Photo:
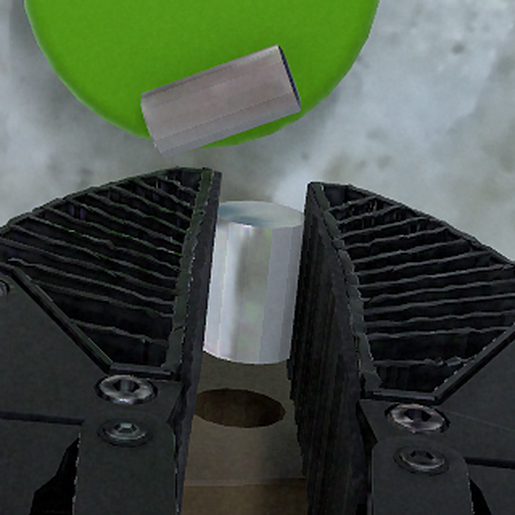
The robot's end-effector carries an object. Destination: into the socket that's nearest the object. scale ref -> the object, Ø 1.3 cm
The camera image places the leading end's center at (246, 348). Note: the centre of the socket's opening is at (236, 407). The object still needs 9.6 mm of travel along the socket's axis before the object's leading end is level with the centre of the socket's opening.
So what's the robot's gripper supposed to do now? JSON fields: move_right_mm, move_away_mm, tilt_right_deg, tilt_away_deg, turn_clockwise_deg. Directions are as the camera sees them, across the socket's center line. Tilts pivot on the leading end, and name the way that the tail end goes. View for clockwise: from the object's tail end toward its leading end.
{"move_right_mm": -0.6, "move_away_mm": 2.3, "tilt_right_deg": -1, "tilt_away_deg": 0, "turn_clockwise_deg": 0}
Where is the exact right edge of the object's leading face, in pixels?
(294, 354)
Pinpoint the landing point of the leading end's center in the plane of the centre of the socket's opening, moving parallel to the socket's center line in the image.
(240, 414)
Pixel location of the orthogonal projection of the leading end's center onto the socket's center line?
(242, 342)
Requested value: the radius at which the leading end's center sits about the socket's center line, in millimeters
2 mm
